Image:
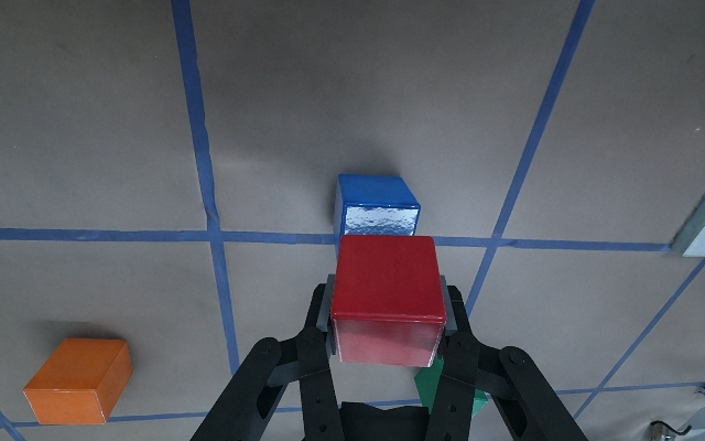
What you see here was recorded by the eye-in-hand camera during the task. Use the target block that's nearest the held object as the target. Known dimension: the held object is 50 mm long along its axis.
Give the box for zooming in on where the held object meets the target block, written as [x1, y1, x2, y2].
[280, 150, 510, 380]
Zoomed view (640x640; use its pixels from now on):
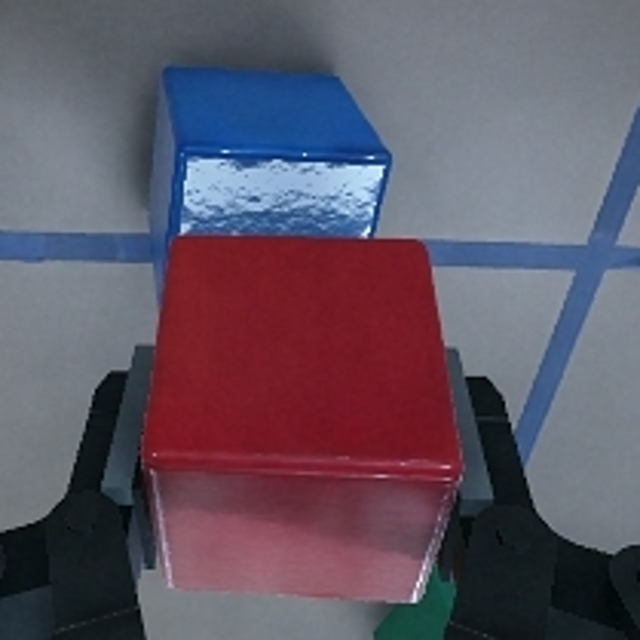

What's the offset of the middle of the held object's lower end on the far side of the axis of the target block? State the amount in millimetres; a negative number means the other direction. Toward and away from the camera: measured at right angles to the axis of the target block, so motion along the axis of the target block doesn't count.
1.9

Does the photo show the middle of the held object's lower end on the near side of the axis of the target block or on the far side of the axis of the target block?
far side

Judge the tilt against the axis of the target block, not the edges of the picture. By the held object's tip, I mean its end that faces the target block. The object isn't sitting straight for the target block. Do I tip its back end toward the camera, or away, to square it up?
Toward

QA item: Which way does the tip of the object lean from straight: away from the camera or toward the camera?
The tip leans 10° toward the camera.

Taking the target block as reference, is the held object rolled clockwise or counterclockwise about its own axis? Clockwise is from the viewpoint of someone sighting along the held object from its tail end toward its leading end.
counterclockwise

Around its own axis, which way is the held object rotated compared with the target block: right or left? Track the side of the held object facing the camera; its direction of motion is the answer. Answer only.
left

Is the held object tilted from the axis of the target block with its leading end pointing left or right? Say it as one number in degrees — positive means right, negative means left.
14

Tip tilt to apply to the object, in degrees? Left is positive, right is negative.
+14°

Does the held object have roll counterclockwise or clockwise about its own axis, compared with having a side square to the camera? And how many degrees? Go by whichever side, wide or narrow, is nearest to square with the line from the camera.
2 degrees clockwise

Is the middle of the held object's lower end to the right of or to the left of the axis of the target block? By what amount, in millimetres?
0.5 mm left

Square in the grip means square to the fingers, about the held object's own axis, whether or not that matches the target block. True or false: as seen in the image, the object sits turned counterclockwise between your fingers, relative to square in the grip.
False

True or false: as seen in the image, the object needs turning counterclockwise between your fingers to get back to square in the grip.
True
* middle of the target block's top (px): (273,245)
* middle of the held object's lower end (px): (293,311)
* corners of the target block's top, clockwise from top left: (179,146), (396,156), (354,330), (160,328)
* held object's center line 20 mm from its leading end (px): (294,391)
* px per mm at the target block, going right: 4.3
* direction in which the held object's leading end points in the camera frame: [0.07, -0.68, 0.73]
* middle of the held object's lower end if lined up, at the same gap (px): (293,303)
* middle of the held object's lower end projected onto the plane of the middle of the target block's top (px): (273,252)
